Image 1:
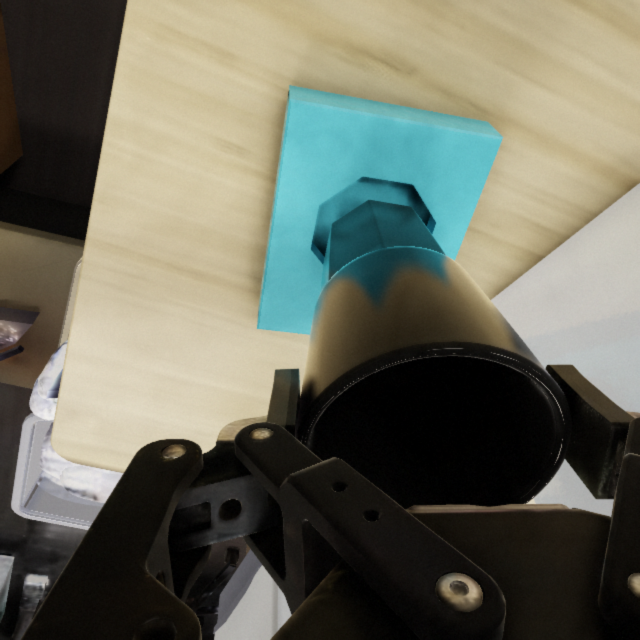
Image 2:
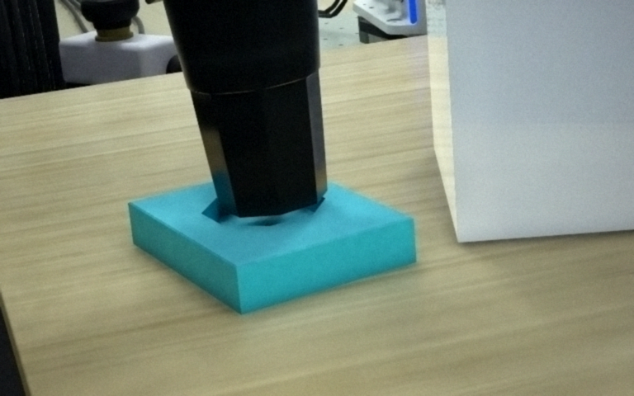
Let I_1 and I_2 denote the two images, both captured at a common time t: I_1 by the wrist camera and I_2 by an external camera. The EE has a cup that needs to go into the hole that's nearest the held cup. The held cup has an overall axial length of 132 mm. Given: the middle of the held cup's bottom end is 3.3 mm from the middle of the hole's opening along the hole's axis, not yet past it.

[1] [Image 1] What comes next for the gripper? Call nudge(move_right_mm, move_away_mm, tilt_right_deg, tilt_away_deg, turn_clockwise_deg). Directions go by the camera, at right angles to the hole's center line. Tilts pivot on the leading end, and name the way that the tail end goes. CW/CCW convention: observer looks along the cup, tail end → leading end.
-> nudge(-0.3, -6.7, 0, 4, 0)
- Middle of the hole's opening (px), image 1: (372, 236)
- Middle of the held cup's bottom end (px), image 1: (377, 250)
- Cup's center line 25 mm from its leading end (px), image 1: (383, 275)
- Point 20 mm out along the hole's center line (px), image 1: (378, 257)
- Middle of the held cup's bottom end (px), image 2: (274, 200)
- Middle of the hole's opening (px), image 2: (263, 205)
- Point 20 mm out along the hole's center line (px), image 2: (259, 167)
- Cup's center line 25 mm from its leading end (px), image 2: (266, 152)
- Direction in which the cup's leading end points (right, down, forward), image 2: [0.15, 0.95, 0.28]
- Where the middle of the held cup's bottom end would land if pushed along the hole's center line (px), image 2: (275, 207)
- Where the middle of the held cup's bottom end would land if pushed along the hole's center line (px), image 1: (376, 247)
